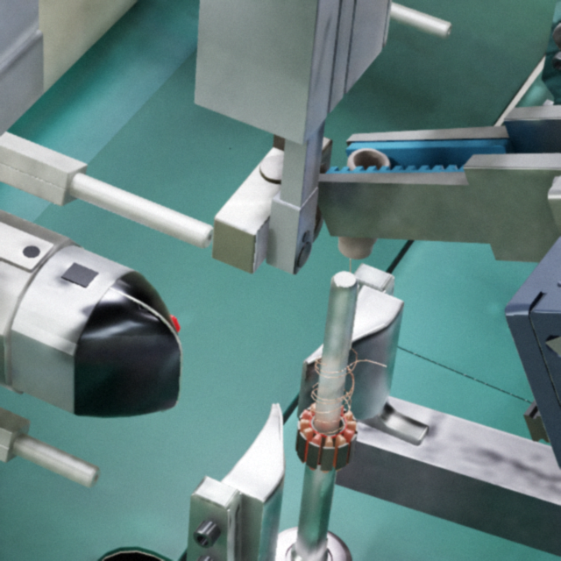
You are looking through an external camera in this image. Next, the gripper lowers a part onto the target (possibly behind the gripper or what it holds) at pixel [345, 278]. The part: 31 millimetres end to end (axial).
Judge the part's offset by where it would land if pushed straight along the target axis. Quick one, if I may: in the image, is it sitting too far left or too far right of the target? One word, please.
right

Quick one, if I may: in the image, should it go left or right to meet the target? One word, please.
left

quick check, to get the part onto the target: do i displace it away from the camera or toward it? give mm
away from the camera, 0.7 mm

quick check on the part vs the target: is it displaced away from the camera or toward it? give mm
toward the camera, 0.7 mm

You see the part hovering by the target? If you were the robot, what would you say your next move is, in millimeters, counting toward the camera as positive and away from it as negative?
-0.7 mm
